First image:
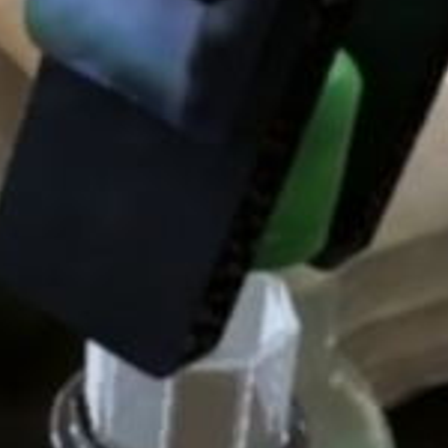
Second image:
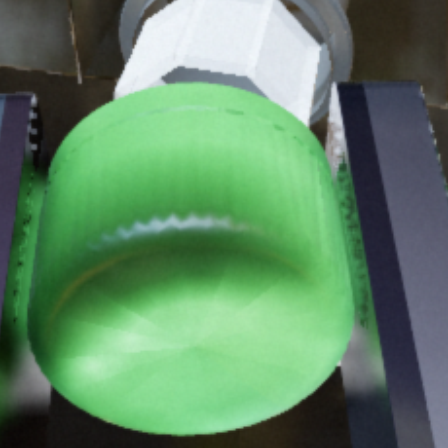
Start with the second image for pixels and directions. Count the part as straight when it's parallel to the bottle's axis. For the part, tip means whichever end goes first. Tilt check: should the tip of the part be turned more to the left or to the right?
right
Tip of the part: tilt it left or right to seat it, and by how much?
Right by 12°
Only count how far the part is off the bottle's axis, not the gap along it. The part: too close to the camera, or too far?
Too close
